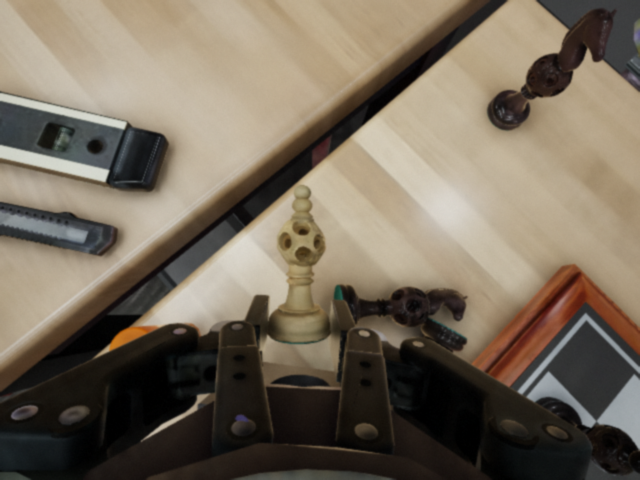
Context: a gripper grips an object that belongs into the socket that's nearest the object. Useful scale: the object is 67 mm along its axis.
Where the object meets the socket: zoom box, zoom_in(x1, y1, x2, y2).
zoom_in(90, 140, 420, 470)
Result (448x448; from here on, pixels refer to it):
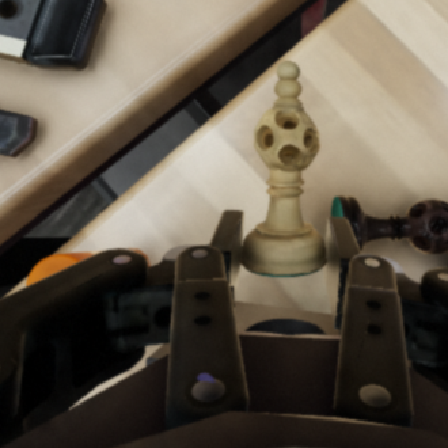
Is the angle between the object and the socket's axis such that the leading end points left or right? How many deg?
0°
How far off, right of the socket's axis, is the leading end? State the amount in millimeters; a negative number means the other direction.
-0.5
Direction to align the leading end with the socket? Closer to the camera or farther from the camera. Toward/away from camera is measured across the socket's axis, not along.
farther
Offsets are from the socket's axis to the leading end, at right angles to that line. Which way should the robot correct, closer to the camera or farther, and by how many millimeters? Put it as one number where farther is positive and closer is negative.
+3.9 mm
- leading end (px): (283, 262)
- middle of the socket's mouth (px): (283, 338)
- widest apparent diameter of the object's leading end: 87 px
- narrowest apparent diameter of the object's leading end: 30 px
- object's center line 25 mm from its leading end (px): (284, 189)
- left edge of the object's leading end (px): (239, 263)
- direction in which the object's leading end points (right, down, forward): [-0.02, 1.00, 0.09]
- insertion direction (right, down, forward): [-0.02, 1.00, 0.08]
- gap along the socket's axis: 28.5 mm
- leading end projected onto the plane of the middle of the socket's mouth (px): (282, 344)
